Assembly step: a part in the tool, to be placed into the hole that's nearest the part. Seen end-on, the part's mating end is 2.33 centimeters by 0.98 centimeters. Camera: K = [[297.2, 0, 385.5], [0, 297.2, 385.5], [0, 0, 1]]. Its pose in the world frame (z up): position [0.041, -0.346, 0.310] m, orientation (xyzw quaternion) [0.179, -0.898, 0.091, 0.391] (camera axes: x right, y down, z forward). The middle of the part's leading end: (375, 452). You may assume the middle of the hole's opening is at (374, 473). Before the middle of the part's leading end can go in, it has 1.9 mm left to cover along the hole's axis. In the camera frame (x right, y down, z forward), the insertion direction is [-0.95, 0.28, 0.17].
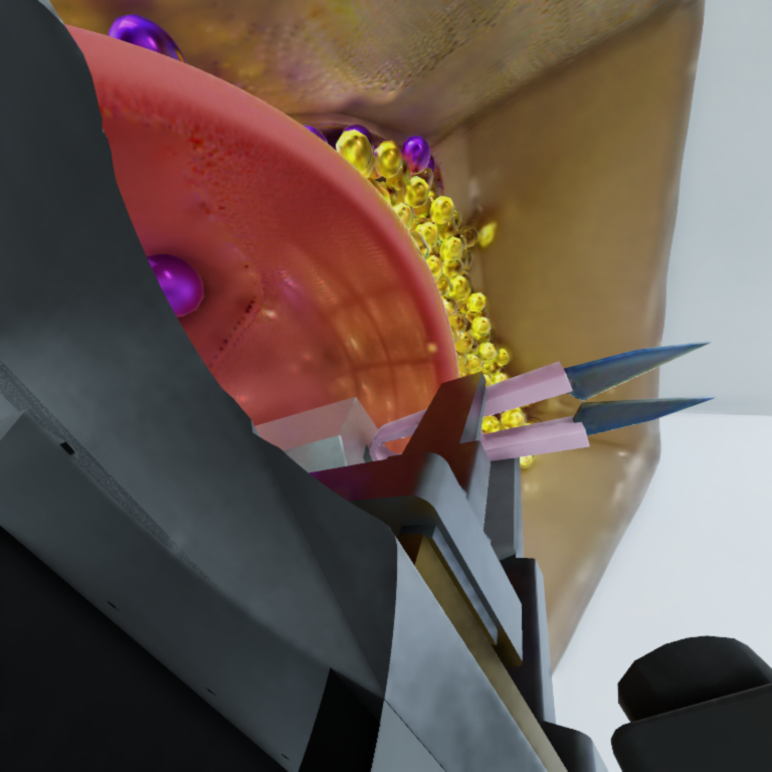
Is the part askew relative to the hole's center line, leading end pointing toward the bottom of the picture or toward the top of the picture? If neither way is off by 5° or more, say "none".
none
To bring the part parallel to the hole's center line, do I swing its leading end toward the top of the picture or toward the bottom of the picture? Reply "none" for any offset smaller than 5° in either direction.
none
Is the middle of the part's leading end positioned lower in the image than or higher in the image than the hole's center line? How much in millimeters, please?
higher, 8.4 mm
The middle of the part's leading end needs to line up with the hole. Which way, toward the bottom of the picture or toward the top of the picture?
down
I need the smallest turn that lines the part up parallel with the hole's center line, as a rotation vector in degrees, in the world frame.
[7, -14, -5]
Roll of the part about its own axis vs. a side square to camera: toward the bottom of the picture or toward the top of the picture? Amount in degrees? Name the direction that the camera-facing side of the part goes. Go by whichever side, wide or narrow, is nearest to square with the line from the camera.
down, 32°
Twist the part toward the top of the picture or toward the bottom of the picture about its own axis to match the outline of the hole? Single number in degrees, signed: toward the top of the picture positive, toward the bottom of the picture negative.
1
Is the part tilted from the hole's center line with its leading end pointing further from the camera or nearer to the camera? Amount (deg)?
further, 17°
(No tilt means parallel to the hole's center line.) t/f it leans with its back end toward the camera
true
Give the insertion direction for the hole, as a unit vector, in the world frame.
[0.37, 0.44, -0.82]
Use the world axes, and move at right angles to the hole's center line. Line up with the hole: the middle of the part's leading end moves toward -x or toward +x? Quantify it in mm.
-x, 1.7 mm
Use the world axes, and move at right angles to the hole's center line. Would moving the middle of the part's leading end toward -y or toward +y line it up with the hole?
+y
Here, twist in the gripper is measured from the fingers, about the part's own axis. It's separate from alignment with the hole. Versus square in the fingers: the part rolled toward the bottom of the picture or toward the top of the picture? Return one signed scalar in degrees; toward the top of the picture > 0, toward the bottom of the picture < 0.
0
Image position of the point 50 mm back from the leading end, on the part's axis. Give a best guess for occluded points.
(490, 424)
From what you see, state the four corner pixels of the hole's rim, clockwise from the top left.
(366, 443), (384, 488), (382, 505), (362, 457)
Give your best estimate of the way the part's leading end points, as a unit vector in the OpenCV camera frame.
[-0.84, 0.30, 0.44]
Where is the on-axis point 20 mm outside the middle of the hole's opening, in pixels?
(420, 462)
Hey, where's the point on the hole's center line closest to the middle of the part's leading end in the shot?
(378, 472)
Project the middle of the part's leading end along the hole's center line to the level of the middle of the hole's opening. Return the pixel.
(371, 453)
